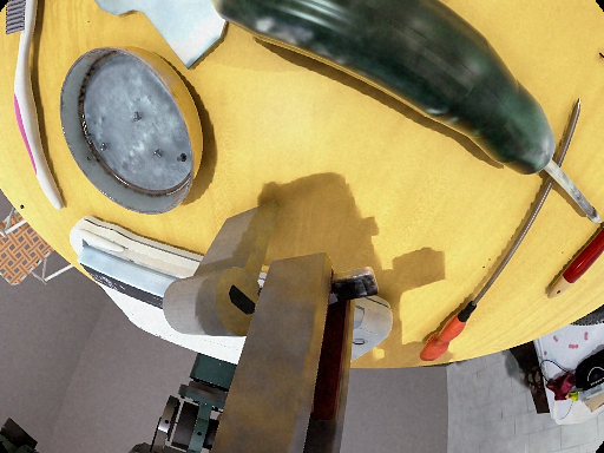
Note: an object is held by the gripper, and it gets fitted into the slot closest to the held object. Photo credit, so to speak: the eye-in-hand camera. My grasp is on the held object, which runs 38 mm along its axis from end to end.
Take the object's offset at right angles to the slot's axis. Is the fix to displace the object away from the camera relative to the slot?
No
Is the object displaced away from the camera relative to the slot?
Yes
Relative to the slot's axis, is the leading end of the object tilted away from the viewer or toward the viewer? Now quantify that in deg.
Toward, 5 deg
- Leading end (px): [265, 300]
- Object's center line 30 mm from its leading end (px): [351, 286]
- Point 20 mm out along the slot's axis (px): [290, 295]
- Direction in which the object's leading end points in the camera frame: [-0.90, 0.25, 0.37]
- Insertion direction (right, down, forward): [-0.86, 0.25, 0.45]
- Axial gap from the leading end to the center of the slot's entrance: 0.0067 m
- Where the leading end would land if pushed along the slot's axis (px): [250, 301]
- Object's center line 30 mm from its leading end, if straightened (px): [348, 287]
